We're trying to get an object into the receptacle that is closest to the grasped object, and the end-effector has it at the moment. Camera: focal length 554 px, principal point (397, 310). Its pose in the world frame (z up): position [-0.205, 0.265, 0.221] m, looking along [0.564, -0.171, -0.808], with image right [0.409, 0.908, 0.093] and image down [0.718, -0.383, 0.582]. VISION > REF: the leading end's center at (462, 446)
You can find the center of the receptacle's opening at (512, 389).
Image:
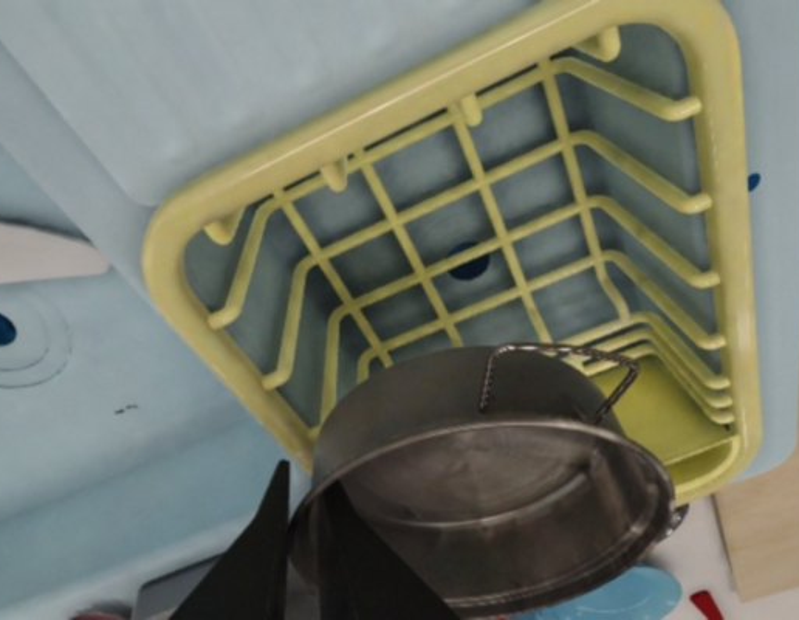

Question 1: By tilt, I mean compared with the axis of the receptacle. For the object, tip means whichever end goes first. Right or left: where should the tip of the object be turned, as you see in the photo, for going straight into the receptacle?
left
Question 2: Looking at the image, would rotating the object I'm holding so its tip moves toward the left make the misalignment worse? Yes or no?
No
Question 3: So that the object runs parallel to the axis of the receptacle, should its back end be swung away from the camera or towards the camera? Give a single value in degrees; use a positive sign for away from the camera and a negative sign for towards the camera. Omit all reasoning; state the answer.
-3
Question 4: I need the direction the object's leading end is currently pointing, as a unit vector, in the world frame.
[-0.05, 0.05, -1.00]
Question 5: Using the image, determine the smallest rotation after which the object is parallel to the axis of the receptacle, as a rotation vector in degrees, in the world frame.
[-3, -3, 0]
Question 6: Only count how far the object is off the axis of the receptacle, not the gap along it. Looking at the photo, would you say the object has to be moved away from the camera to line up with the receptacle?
No
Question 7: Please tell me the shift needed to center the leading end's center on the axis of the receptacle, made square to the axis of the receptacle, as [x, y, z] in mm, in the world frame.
[-9.9, 20.6, 0.0]
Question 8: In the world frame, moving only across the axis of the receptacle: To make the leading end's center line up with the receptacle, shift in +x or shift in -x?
-x
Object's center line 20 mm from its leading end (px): (473, 506)
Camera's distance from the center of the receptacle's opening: 16.9 cm
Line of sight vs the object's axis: 54 degrees
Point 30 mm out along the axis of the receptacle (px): (543, 473)
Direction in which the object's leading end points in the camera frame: [-0.06, -0.64, 0.77]
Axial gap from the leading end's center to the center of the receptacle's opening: 5.3 mm
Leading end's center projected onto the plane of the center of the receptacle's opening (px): (459, 433)
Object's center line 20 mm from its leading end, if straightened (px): (475, 503)
